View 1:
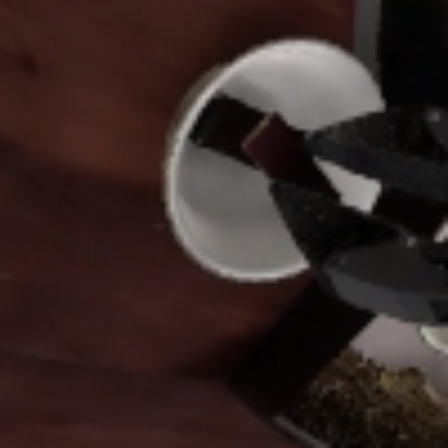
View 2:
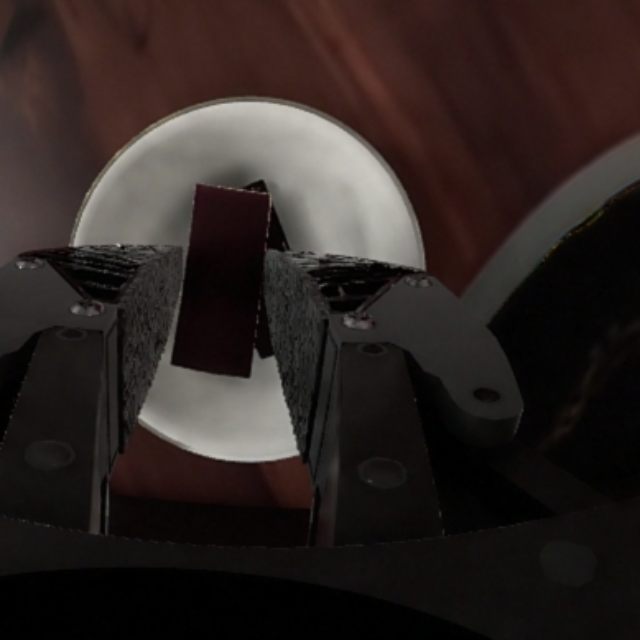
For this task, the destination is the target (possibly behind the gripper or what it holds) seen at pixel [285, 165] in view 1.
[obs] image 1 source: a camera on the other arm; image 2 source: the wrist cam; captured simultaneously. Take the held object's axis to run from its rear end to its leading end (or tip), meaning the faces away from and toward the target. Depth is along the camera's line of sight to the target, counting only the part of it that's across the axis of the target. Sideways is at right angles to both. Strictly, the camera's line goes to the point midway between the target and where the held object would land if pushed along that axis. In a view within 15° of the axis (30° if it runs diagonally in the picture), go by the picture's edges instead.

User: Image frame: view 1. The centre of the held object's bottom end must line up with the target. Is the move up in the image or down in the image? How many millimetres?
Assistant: up, 1 mm

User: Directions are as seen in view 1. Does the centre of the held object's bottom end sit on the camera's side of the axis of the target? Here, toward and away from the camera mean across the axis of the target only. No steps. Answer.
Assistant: yes

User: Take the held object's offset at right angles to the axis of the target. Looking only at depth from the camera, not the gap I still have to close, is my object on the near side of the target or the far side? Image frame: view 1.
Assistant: It's on the near side.

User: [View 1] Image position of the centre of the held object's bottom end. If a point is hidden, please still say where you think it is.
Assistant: [292, 172]

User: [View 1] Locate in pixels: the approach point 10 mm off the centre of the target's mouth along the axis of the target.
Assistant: [297, 173]

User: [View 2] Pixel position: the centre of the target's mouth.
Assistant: [232, 282]

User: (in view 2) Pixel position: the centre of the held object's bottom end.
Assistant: [222, 280]

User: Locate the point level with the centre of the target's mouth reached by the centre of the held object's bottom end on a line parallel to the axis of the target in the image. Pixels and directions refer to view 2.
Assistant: [229, 278]

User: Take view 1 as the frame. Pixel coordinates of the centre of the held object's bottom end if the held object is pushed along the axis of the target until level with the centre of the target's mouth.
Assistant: [282, 165]
